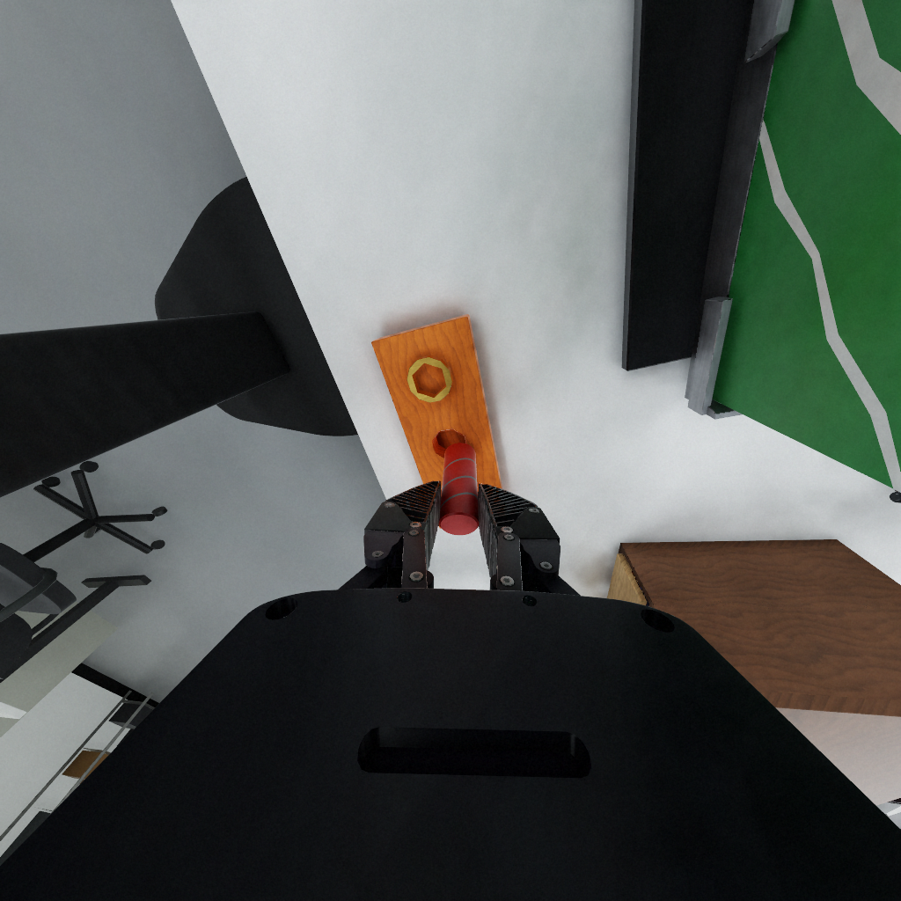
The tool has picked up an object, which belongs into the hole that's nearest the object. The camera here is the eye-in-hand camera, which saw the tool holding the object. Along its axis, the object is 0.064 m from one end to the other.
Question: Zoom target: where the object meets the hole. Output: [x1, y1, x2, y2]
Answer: [390, 420, 560, 590]
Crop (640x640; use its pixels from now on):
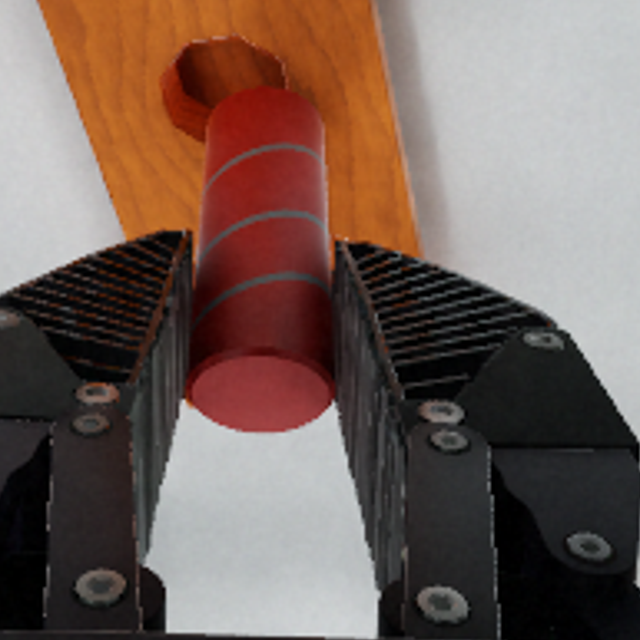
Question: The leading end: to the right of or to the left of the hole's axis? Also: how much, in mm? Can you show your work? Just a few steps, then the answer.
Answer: Leading end at (265, 128), hole at (225, 95)
Gap along the axis ≈ 4.6 mm
Pushed straight in, it lands at (267, 116)
Its miss has a component of 44.5 px right
Scale that way ≈ 4.77 px/mm
Offset = 44.5 / 4.77 = 9.3 mm
Answer: right, 9.3 mm
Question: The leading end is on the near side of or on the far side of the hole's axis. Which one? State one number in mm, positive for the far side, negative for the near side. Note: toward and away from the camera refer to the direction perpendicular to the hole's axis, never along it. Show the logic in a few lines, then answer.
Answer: Leading end at (265, 128), hole at (225, 95)
Gap along the axis ≈ 4.6 mm
Pushed straight in, it lands at (267, 116)
Its miss has a component of 13.3 px to the far side
Scale that way ≈ 4.07 px/mm
Offset = 13.3 / 4.07 = 3.3 mm
Answer: 3.3
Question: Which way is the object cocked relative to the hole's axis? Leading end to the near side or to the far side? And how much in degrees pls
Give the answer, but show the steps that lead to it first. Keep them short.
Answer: If it were straight, the object would be seen about 32° from end-on
It's seen about 42° from end-on
Its rear end leans 42 - 32 = 10° to the far side, so its leading end points to the near side
Answer: near side, 10 deg
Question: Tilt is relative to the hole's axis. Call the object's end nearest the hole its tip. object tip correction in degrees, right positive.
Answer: 5
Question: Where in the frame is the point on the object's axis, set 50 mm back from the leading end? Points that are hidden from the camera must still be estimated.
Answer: (261, 325)
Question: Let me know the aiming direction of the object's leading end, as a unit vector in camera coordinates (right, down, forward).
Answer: [0.04, -0.66, 0.75]
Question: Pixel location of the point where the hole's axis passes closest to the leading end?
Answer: (223, 106)
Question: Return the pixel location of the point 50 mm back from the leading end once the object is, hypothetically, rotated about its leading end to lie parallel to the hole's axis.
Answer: (241, 286)
